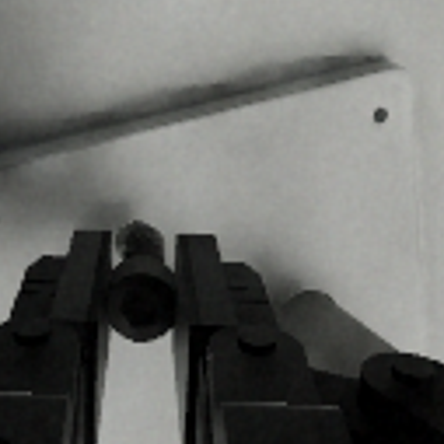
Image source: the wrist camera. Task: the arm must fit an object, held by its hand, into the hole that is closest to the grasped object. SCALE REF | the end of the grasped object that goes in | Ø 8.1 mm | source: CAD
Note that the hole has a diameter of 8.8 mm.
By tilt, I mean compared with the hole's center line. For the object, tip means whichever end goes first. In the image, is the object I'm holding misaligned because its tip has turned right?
Yes

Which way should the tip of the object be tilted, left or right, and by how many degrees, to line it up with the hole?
Left, 22.3 degrees

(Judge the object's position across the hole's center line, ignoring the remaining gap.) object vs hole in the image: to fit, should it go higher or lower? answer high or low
low

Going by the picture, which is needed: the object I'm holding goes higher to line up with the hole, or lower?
lower

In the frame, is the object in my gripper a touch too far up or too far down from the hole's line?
up
